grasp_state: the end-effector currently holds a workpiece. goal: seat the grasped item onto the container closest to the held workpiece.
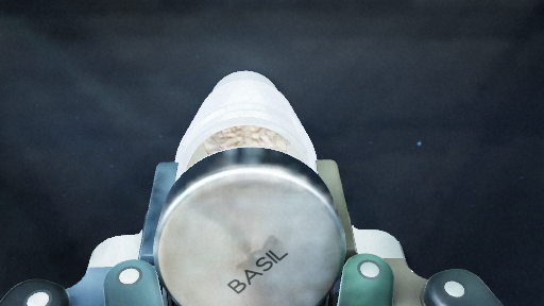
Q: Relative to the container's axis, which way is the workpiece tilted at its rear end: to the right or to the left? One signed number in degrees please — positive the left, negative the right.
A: -0.4

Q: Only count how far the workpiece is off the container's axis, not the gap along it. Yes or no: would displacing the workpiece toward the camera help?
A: Yes

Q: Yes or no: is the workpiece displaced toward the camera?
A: No

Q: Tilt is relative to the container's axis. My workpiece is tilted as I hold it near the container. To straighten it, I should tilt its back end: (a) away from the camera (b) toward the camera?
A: b

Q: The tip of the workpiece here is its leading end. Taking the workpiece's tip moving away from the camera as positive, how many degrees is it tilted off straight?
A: -9.0°
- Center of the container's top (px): (246, 186)
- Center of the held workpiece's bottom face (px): (249, 226)
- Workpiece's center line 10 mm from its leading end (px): (250, 248)
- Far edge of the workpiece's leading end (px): (251, 298)
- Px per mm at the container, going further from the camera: 3.5
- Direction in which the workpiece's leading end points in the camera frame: [-0.06, -0.38, 0.92]

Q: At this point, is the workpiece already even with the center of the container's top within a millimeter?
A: No
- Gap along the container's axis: 13.4 mm
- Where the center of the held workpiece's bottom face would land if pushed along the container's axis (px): (248, 208)
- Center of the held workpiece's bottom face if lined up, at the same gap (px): (247, 202)
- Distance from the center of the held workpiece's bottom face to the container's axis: 6.4 mm
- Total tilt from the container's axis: 9.0 degrees
